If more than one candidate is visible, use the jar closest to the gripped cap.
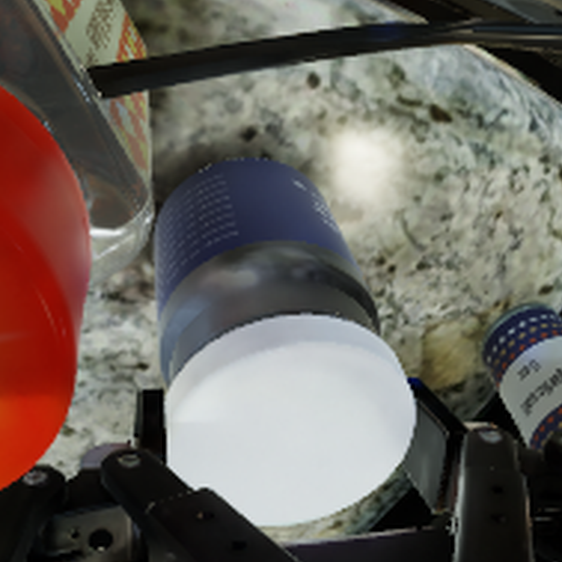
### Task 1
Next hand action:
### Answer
Swing the gripped cap's rear end 7° farther from the camera, pivoting on its leading end. Move the gripped cap 4 mm closer to the camera. Then guide it straight on.
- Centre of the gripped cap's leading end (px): (286, 418)
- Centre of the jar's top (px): (281, 394)
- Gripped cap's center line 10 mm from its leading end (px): (292, 445)
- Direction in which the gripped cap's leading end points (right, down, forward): [-0.03, -0.57, 0.82]
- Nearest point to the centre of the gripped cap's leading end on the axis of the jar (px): (285, 409)
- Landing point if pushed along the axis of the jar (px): (282, 403)
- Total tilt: 7°
